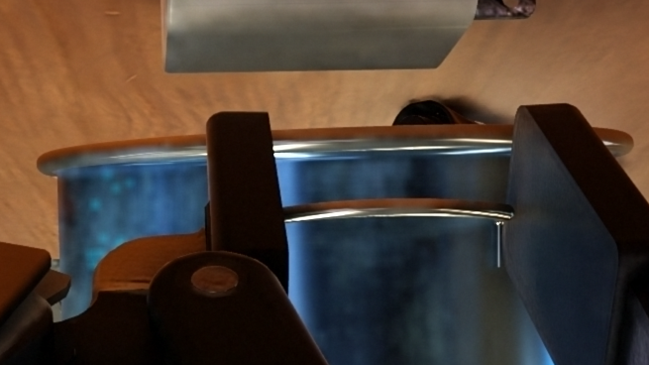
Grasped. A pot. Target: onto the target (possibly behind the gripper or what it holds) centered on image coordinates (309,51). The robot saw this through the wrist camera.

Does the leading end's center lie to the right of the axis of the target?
Yes

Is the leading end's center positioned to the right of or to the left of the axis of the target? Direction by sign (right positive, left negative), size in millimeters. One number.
+2

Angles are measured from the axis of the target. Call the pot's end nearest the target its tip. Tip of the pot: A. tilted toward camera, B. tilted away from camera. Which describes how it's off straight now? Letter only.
A

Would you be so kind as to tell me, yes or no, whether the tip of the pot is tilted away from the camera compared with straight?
No

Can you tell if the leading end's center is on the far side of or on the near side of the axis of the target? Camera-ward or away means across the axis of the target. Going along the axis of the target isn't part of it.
Far side

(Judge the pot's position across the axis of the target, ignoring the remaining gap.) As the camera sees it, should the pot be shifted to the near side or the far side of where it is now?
the near side
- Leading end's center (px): (323, 147)
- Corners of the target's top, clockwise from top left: (163, 26), (479, 20), (437, 74), (160, 78)
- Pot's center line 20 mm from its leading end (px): (328, 266)
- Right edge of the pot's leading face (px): (630, 136)
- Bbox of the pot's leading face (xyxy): [36, 122, 632, 163]
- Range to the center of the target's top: 22.5 cm
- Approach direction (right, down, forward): [-0.01, -0.98, 0.22]
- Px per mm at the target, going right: 6.3
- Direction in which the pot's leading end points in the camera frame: [-0.03, -1.00, 0.06]
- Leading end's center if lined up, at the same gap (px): (312, 131)
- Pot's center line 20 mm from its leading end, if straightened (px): (329, 265)
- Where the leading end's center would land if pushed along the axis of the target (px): (320, 71)
